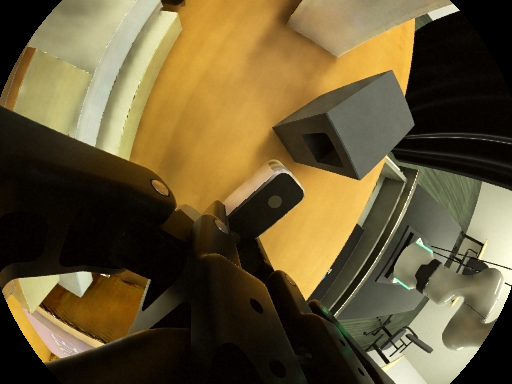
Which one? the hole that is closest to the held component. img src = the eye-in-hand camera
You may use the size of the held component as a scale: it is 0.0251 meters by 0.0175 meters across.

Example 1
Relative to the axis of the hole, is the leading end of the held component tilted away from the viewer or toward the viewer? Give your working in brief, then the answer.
If it were straight, the held component would be seen about 78° from end-on
It's seen about 89° from end-on
Its back end leans 89 - 78 = 11° away from the viewer, so its leading end points toward the viewer
=> toward
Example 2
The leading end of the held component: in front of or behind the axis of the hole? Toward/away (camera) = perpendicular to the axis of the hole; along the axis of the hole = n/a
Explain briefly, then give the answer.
Leading end at (290, 173), hole at (321, 149)
Gap along the axis ≈ 20.2 mm
Pushed straight in, it lands at (322, 148)
Its miss has a component of 1.9 px toward the viewer
Scale that way ≈ 0.82 px/mm
Offset = 1.9 / 0.82 = 2.3 mm
=> in front
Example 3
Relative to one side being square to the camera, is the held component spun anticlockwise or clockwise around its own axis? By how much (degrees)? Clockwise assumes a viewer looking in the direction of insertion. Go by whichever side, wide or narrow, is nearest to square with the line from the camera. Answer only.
clockwise, 20°
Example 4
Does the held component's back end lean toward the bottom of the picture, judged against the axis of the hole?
yes
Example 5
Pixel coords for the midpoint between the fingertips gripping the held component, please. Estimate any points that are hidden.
(223, 228)
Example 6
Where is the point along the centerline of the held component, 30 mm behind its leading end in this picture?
(243, 214)
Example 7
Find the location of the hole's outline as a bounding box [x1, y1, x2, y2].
[300, 132, 345, 168]
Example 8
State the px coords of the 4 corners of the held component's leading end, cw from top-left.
(275, 156), (287, 167), (309, 193), (293, 177)
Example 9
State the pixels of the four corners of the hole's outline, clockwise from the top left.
(300, 134), (326, 132), (345, 168), (317, 162)
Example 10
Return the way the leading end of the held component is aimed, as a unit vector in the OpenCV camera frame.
[0.73, -0.65, -0.18]
